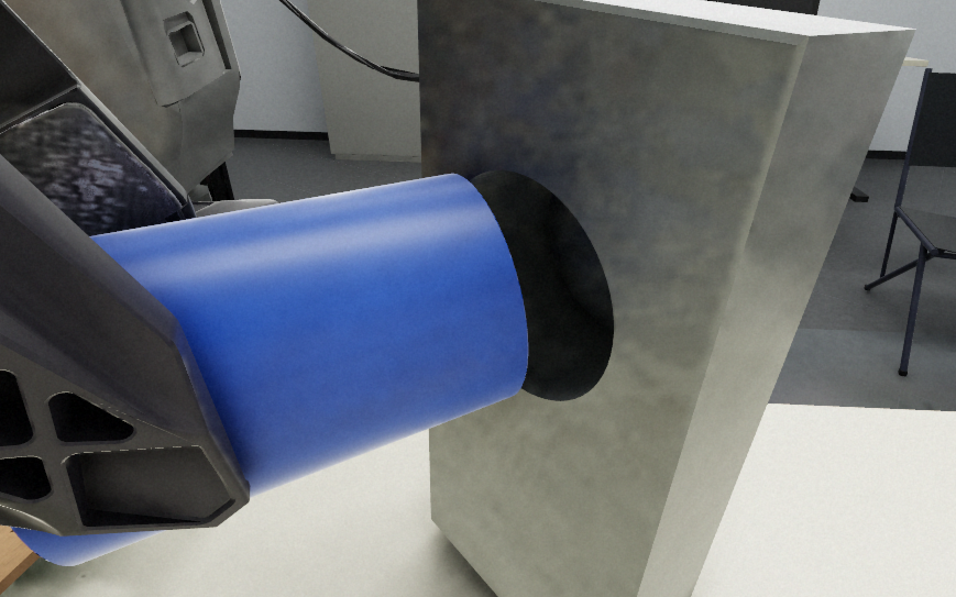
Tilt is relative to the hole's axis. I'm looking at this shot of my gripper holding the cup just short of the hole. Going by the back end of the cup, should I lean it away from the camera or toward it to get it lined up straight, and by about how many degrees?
Toward the camera, 14°
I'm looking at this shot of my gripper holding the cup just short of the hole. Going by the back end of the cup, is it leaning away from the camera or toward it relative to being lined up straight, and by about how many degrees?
Away from the camera, 14°
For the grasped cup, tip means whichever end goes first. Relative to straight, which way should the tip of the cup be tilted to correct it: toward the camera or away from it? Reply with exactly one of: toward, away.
away
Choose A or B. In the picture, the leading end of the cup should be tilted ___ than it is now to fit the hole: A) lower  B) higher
B
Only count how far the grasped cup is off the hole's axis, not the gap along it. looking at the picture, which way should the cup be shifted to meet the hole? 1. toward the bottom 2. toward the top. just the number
1
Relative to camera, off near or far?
Far
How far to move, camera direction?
5.2 mm toward the camera.
